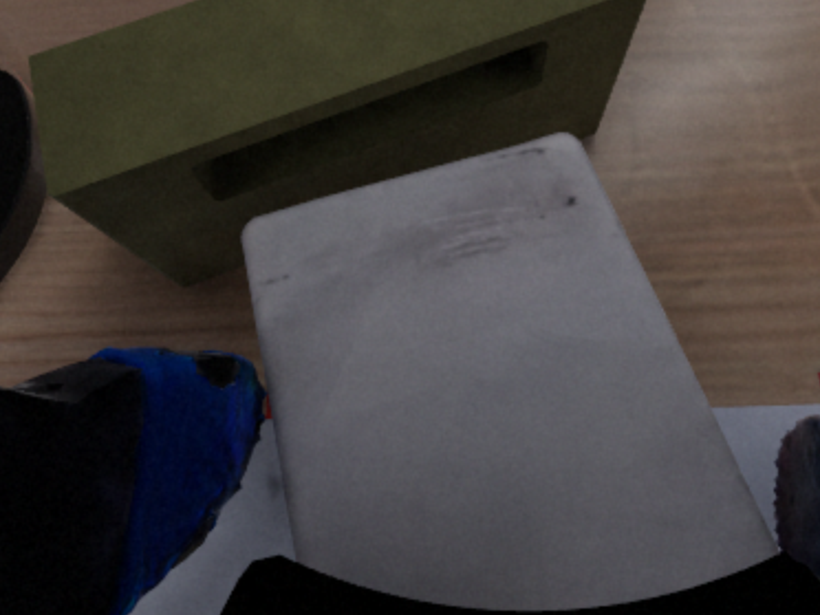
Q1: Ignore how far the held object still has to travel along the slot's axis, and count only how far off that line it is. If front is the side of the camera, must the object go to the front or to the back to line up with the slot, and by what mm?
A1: To the front, 4.8 mm.

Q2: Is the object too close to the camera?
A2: No.

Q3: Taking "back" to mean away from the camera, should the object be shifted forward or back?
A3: forward

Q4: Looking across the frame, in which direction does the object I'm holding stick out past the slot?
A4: To the right.

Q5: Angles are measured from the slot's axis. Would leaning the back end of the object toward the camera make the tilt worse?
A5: Yes

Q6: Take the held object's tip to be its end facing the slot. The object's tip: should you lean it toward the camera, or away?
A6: toward

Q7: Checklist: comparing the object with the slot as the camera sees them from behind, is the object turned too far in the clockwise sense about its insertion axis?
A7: Yes

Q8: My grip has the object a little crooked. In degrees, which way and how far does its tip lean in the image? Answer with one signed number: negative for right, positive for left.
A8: -3°

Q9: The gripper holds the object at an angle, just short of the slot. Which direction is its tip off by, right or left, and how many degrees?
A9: Right, 3 degrees

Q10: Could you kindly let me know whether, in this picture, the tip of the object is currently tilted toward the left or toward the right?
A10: The tip is tilted toward the right.
